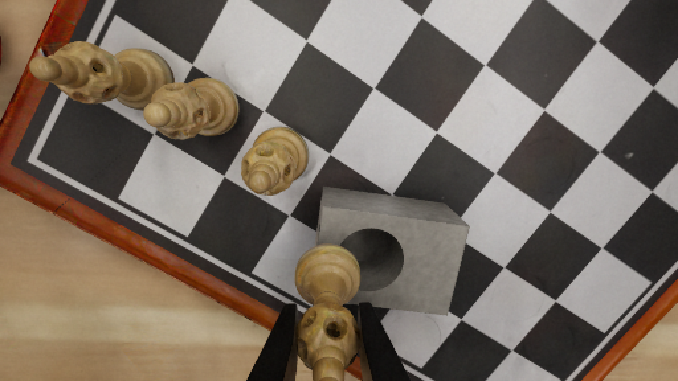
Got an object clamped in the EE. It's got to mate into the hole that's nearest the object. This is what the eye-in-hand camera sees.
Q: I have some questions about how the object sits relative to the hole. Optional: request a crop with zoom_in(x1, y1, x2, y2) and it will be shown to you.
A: zoom_in(180, 141, 420, 381)
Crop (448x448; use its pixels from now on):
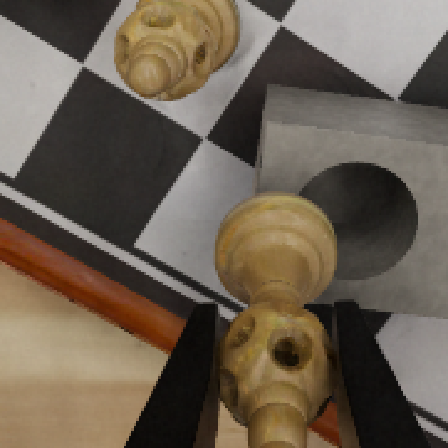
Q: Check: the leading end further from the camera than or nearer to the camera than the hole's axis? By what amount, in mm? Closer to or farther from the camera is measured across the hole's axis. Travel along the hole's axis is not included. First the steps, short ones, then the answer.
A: Leading end at (276, 240), hole at (354, 222)
Gap along the axis ≈ 3.9 mm
Pushed straight in, it lands at (276, 233)
Its miss has a component of 0.3 px further from the camera
Scale that way ≈ 3.81 px/mm
Offset = 0.3 / 3.81 = 0.1 mm
So: 0.1 mm further
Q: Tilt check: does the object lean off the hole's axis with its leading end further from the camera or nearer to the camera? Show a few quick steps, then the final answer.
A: If it were straight, the object would be seen about 27° from end-on
It's seen about 31° from end-on
Its tail end leans 31 - 27 = 4° further from the camera, so its leading end points nearer to the camera
So: Nearer
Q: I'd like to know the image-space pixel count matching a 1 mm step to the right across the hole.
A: 4.2
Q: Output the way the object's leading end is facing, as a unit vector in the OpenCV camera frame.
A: [-0.02, -0.33, 0.95]
